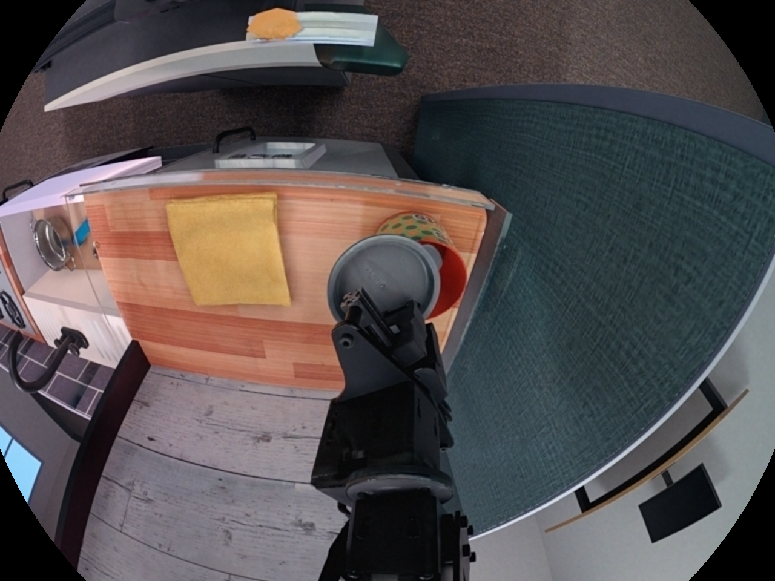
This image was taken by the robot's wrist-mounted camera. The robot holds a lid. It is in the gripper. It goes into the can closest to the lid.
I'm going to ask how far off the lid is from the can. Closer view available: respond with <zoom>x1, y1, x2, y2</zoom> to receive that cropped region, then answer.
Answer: <zoom>210, 140, 550, 480</zoom>
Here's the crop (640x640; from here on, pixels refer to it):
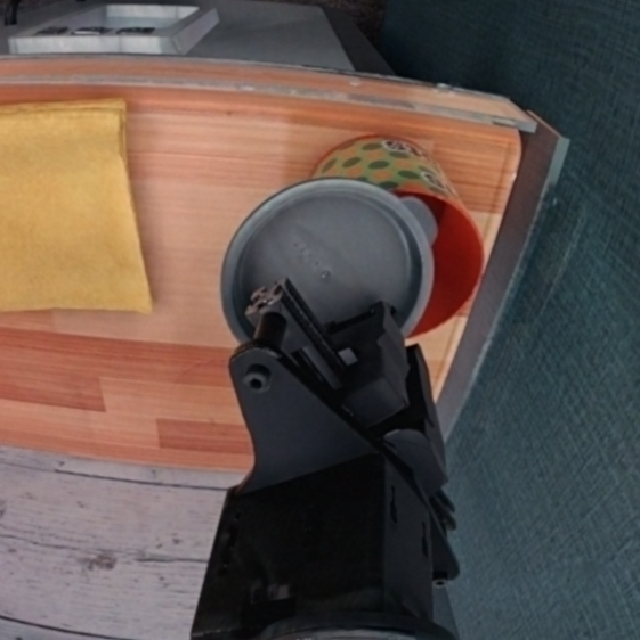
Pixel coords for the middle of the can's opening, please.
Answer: (396, 272)
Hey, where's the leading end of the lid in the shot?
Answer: (326, 277)
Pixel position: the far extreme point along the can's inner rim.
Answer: (407, 338)
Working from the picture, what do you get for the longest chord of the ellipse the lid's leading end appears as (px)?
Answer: 179 px
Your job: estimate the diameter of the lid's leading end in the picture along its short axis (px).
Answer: 160 px
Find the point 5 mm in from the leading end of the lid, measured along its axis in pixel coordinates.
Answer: (330, 284)
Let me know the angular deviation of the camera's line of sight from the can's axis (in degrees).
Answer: 35°
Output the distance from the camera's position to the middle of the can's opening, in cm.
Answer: 18.8 cm
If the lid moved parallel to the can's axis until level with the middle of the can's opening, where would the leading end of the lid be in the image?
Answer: (323, 253)
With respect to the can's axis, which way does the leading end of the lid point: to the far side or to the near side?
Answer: far side
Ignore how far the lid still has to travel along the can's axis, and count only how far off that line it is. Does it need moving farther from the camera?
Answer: Yes.
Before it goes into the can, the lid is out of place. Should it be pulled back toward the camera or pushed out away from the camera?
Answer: Pushed out
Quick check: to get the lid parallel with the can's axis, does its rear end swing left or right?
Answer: left
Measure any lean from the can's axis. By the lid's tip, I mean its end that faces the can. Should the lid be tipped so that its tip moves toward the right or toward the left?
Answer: Its tip should move toward the right.
